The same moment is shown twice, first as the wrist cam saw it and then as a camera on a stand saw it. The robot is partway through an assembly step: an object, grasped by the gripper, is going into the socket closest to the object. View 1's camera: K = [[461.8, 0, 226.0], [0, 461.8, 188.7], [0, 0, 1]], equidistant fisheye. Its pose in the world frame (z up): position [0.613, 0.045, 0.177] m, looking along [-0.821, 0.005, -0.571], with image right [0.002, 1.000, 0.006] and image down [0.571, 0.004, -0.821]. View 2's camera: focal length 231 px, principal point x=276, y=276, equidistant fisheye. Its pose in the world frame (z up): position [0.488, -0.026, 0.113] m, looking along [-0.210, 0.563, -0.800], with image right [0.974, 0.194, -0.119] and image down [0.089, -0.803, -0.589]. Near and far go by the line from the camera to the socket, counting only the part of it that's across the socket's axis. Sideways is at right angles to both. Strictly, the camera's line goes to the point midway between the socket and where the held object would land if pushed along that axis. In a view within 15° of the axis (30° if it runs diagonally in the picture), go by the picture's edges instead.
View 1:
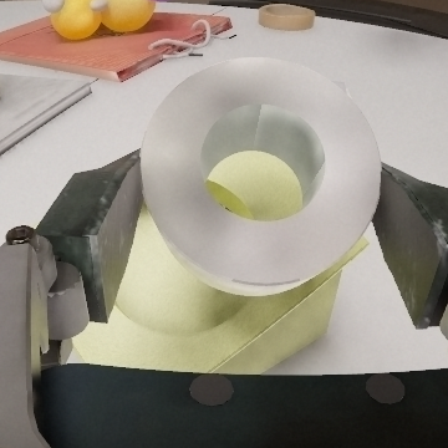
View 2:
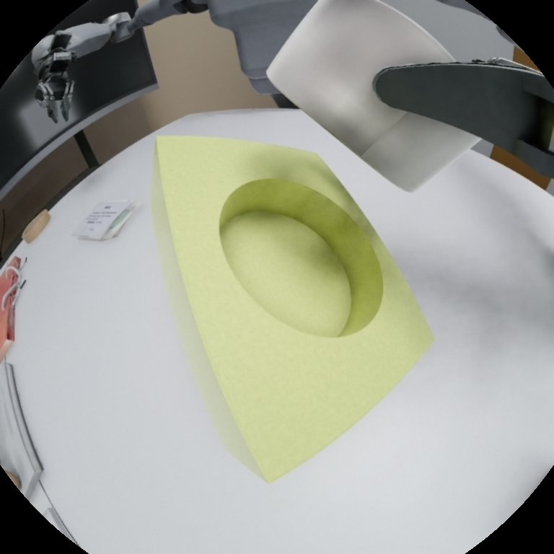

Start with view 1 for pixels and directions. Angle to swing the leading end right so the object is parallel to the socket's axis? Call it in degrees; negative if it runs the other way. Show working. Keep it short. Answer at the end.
Leading end at x=253, y=197
30 mm back along its center line: x=262, y=163
If it were straight, that would be at x=263, y=152
The difference has a component of 1.2 px left
At about 3.85 px/mm, that's 1.2 / 3.85 = 0.3 mm
Its back end leans asin(0.3 / 30) = 1° that way, so its leading end points right
=> -1
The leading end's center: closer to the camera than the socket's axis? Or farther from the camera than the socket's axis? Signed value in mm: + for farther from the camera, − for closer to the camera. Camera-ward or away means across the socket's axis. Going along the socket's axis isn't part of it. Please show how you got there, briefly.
View 1: leading end at x=253, y=197, socket at x=178, y=251
View 2: leading end at x=348, y=122, socket at x=314, y=242
Let g be the gap along the axis, d the offset away from view 1's camera, and s the offset to the right in view 1
s ≈ 25.2 mm
In view 1 it looks 11.6 mm out along the axis: 0.28 g + 0.93 d - 0.25 s = 11.6
In view 2 it looks 39.0 mm out along the axis: 0.79 g - 0.24 d + 0.57 s = 39.0
Solving: g = 33.9 mm, d = 9.0 mm
=> +9.0
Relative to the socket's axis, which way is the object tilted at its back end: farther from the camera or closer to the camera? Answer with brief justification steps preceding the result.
Leading end at x=253, y=197
30 mm back along its center line: x=262, y=163
If it were straight, that would be at x=263, y=152
The difference has a component of 10.4 px closer to the camera
At about 3.44 px/mm, that's 10.4 / 3.44 = 3.0 mm
Its back end leans asin(3.0 / 30) = 6° that way, so its leading end points farther from the camera
=> Closer
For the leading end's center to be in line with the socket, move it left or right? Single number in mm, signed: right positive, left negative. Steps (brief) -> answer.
Leading end at x=253, y=197, socket at x=178, y=251
Gap along the axis ≈ 34.2 mm
Pushed straight in, it lands at x=245, y=230
Its miss has a component of 65.7 px right
Scale that way ≈ 2.61 px/mm
Offset = 65.7 / 2.61 = 25.2 mm
=> -25.2
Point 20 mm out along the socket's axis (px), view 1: x=175, y=235
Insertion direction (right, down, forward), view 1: [-0.04, 0.40, 0.92]
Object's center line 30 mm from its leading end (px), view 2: x=407, y=62
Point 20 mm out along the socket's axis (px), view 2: x=351, y=202
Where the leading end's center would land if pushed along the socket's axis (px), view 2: x=300, y=191
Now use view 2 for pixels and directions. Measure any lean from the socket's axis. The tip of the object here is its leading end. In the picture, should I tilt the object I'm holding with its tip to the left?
No
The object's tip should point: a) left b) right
b
